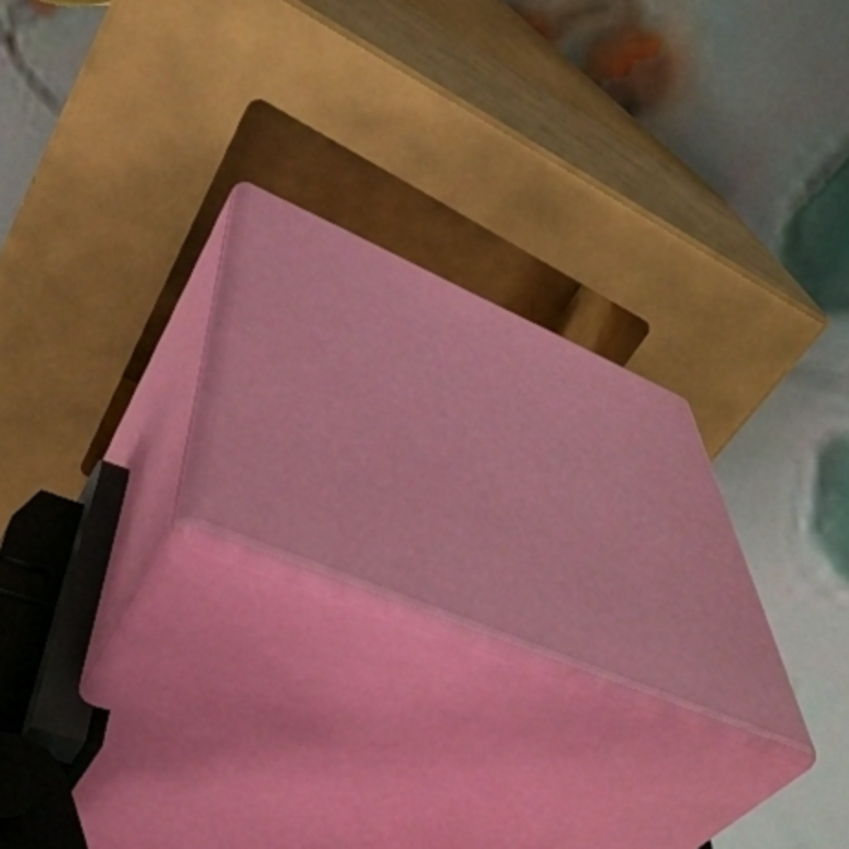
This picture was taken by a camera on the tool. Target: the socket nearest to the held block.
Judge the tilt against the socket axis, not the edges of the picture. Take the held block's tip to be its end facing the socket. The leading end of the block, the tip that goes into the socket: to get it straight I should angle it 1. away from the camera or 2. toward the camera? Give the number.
1
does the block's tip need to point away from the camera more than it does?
yes
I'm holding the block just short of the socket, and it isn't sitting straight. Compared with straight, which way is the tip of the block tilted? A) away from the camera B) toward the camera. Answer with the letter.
B
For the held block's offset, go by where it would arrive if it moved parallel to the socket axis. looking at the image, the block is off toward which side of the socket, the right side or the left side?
the right side
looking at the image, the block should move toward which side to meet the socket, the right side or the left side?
the left side
